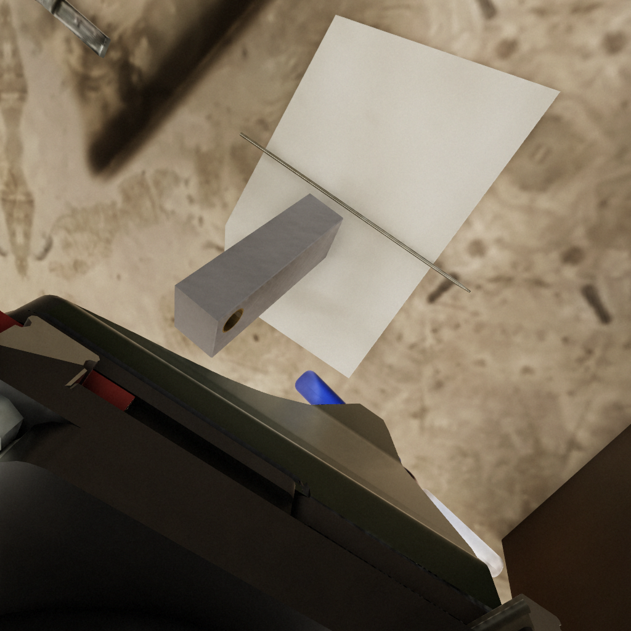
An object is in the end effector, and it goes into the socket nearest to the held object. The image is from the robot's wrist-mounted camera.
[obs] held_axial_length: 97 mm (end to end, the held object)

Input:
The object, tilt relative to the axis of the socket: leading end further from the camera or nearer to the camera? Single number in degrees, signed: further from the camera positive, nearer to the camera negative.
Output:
0
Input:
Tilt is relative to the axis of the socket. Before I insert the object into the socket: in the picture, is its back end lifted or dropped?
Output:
Dropped
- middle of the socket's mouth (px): (233, 320)
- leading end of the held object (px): (300, 376)
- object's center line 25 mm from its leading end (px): (347, 421)
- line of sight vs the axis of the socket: 73°
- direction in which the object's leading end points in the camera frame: [-0.73, -0.67, 0.16]
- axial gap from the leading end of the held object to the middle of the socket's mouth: 34.5 mm
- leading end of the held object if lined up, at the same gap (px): (299, 375)
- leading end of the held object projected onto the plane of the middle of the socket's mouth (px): (234, 321)
